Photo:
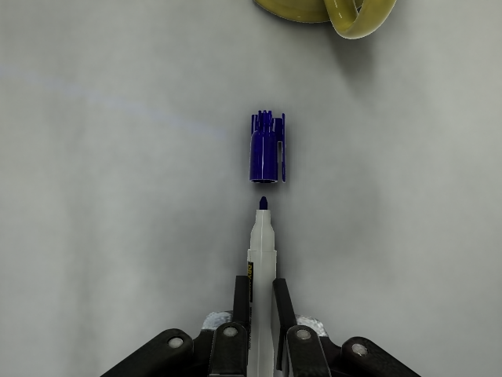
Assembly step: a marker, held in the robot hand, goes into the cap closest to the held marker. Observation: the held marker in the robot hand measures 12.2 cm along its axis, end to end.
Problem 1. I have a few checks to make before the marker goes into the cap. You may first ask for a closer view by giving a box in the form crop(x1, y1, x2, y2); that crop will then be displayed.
crop(200, 160, 300, 260)
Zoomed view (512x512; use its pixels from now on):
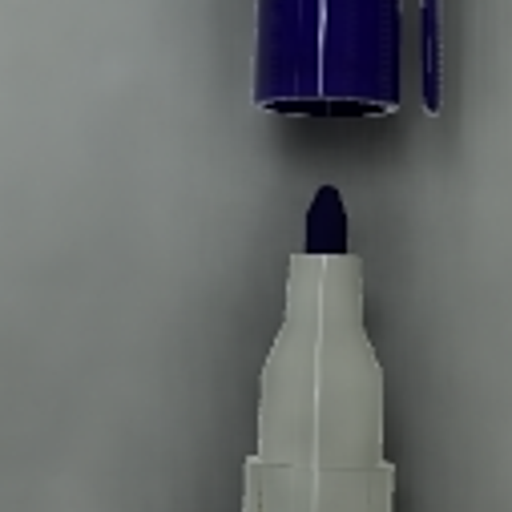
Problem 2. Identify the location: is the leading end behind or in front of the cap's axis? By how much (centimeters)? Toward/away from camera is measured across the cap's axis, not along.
Unclear from this view: probably between 0.60 cm in front and 0.80 cm behind. I'd look again from closer, or from another side.
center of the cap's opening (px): (325, 107)
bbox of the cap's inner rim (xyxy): [264, 99, 387, 115]
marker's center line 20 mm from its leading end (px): (321, 377)
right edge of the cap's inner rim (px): (387, 109)
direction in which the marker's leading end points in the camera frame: [0.04, -0.99, 0.12]
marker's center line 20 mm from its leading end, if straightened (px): (322, 377)
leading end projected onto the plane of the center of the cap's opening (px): (329, 105)
